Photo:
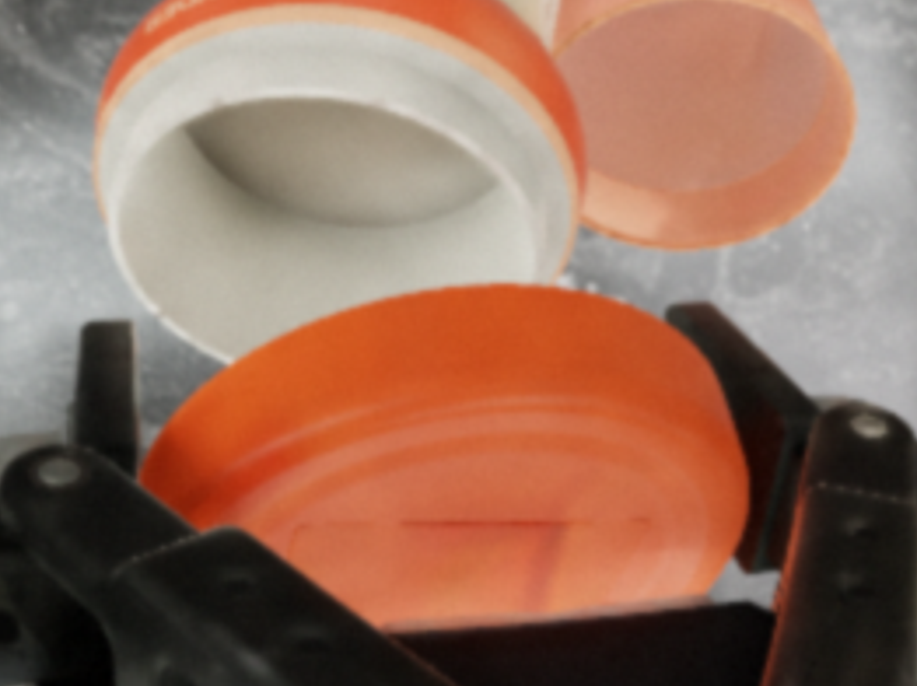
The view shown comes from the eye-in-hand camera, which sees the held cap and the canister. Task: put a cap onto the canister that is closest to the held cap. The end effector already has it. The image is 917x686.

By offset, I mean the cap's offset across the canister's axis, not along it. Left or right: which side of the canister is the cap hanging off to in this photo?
right
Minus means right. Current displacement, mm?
-19.7 mm
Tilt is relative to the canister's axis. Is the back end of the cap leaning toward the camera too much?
Yes
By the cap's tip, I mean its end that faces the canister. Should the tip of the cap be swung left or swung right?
It should be swung right.
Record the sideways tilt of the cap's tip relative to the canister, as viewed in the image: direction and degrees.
Left, 14°
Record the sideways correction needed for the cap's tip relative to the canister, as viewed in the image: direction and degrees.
Right, 14°
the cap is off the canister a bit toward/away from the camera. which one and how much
toward, 1.8 mm
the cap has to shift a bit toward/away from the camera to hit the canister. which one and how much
away, 1.8 mm
